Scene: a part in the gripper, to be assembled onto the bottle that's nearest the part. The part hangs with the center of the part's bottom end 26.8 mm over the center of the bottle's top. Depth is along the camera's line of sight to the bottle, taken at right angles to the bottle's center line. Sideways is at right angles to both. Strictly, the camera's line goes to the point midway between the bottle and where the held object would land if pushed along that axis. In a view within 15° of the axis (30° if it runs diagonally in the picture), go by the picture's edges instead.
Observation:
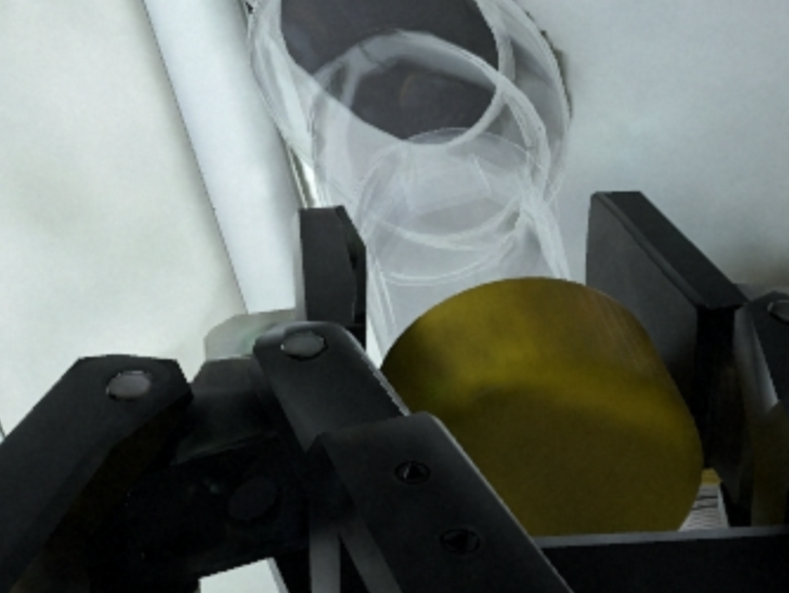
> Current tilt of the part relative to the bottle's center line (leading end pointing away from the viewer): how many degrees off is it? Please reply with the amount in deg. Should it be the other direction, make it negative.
-7

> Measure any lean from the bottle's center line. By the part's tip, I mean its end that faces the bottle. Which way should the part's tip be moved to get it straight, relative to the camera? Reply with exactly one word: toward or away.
away

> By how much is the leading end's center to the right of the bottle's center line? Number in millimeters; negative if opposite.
0.1

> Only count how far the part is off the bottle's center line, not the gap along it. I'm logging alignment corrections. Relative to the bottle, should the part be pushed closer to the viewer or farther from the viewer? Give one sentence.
It should be pushed closer to the viewer.

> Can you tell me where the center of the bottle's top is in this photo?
x=471, y=282

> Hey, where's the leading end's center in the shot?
x=513, y=394

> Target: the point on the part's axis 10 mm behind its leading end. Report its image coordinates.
x=534, y=451

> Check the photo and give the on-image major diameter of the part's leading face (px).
289

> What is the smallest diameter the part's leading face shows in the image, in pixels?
222

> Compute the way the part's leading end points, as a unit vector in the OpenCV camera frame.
[-0.02, -0.45, 0.89]

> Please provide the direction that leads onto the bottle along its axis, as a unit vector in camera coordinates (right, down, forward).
[0.02, -0.35, 0.94]

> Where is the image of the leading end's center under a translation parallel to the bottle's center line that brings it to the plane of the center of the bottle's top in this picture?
x=475, y=291
